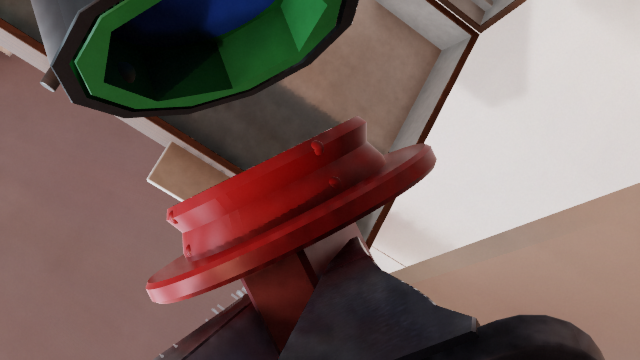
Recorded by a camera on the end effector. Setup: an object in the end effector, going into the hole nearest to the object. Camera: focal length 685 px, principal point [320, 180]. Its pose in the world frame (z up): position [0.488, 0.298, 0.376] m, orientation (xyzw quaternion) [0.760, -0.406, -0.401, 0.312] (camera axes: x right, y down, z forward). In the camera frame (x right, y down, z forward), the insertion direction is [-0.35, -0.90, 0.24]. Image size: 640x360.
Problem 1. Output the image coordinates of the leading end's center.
[263, 161]
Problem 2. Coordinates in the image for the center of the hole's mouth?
[217, 43]
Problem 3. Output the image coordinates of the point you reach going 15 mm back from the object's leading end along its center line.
[298, 233]
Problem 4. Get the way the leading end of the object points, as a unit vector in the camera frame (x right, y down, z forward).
[-0.44, -0.90, -0.06]
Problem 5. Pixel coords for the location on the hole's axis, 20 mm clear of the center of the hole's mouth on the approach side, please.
[250, 135]
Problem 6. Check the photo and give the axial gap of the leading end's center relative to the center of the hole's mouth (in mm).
25.6
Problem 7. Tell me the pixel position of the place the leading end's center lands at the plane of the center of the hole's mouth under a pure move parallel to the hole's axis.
[219, 44]
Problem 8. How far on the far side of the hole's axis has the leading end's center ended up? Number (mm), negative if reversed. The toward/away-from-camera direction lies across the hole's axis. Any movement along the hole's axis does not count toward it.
0.5
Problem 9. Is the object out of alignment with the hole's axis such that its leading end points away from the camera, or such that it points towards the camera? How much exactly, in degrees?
17 degrees towards
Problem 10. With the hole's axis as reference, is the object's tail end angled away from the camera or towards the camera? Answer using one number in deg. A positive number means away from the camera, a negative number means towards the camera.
17
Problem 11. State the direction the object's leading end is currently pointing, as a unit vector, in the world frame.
[0.23, 0.82, -0.53]
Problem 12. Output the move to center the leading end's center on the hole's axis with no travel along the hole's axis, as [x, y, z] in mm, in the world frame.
[0.3, 0.5, 0.5]
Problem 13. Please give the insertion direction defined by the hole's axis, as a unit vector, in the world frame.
[0.00, 0.70, -0.71]
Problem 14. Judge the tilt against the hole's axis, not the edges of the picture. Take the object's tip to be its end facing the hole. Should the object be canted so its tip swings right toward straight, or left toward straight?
Right
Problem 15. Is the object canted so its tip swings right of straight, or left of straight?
Left
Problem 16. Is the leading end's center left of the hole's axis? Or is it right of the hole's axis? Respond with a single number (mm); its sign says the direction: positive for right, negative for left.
0.5
